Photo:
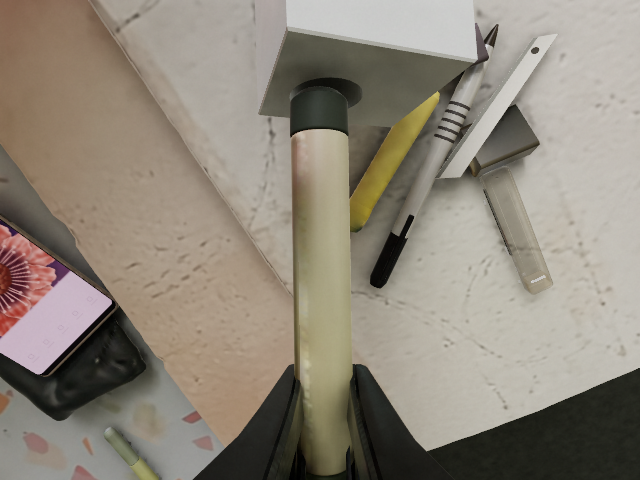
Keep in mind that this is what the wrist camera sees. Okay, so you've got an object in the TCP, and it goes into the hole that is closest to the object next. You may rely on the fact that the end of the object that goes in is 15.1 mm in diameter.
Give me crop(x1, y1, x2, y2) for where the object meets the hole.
crop(200, 0, 540, 340)
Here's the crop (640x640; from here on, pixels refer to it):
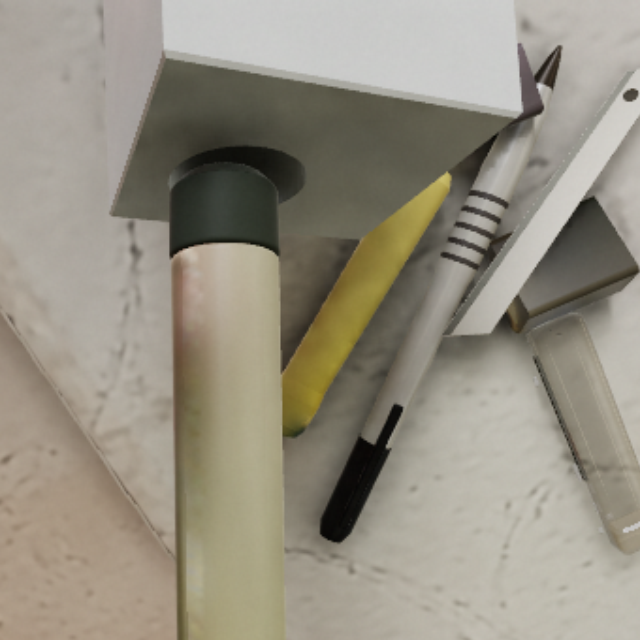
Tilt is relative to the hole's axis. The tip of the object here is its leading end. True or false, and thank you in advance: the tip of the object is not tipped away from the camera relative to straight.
True
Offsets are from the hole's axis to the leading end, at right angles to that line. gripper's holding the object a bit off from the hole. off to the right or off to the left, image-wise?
to the left
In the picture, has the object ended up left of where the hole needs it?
Yes
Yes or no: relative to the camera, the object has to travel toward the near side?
No
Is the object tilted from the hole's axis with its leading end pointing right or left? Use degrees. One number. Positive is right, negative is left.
+1
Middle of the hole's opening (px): (237, 182)
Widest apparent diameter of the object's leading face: 100 px
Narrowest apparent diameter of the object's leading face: 43 px
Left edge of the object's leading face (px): (173, 181)
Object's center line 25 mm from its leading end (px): (226, 361)
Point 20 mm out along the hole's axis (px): (243, 311)
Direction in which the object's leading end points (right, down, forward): [-0.02, -1.00, 0.02]
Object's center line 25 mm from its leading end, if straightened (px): (231, 359)
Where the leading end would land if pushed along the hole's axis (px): (222, 150)
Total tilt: 4 degrees
